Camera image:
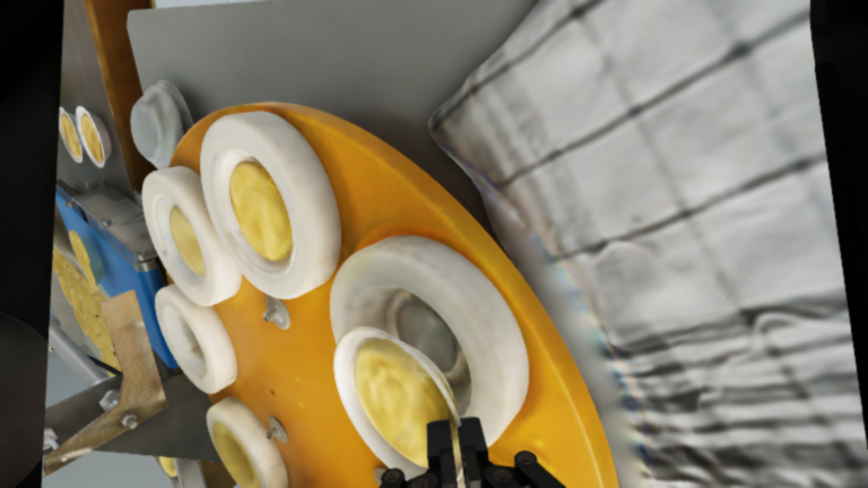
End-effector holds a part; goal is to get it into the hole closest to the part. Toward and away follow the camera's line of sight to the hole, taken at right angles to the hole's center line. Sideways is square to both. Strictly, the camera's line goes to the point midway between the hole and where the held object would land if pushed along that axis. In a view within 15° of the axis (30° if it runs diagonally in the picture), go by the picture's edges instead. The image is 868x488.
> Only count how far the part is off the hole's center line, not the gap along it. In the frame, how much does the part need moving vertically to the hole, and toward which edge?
13.6 mm, toward the top edge

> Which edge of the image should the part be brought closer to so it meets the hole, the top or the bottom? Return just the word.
top

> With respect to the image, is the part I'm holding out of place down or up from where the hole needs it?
down
